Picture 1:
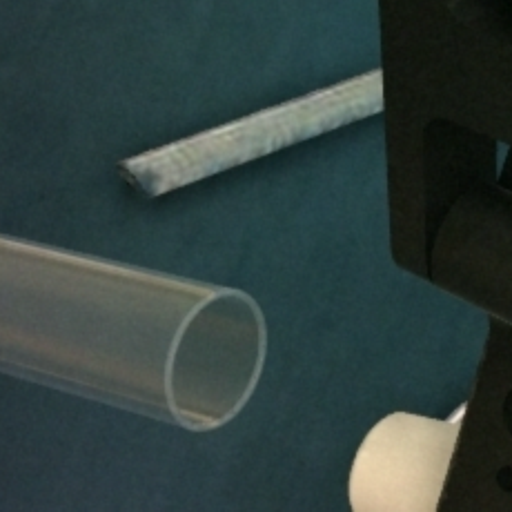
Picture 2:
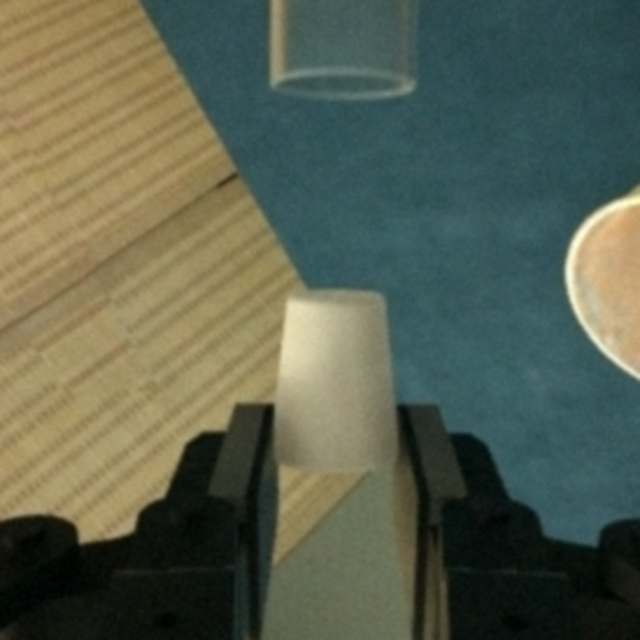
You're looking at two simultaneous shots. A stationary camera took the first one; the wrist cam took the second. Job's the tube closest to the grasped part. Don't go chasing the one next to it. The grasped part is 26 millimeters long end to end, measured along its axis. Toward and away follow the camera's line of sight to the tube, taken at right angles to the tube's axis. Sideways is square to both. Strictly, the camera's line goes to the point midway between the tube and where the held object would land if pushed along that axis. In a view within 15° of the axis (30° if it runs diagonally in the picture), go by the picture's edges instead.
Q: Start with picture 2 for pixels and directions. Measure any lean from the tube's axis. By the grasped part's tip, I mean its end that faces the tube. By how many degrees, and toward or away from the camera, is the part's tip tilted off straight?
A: 4 degrees, toward the camera.
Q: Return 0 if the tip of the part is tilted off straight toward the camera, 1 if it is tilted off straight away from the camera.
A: 0
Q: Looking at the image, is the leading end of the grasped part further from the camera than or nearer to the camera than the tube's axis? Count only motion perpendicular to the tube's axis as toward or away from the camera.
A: further
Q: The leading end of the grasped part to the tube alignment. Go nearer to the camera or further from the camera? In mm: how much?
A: 8 mm nearer
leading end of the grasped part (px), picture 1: [380, 464]
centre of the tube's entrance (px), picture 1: [220, 360]
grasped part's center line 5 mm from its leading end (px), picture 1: [410, 476]
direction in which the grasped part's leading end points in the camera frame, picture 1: [-0.88, -0.20, 0.43]
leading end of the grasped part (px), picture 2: [336, 294]
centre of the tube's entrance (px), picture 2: [343, 88]
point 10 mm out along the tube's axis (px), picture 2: [342, 159]
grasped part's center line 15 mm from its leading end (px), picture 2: [335, 388]
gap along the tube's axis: 30 mm
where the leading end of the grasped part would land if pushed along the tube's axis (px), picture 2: [339, 98]
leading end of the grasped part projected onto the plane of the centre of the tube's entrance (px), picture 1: [213, 415]
